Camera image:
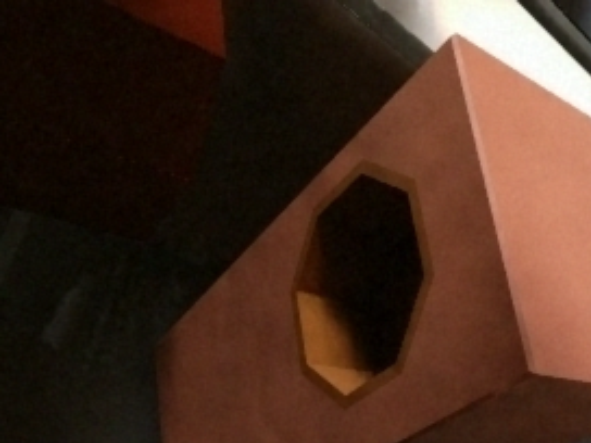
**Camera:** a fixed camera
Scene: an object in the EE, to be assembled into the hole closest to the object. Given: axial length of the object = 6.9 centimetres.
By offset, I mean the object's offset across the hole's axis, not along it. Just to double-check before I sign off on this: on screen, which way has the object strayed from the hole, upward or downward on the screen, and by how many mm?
Upward, 15.3 mm
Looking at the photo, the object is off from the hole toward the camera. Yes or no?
Yes
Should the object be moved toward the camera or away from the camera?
away from the camera
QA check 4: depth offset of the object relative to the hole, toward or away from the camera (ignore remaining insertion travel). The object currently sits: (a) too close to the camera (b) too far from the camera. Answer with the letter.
a
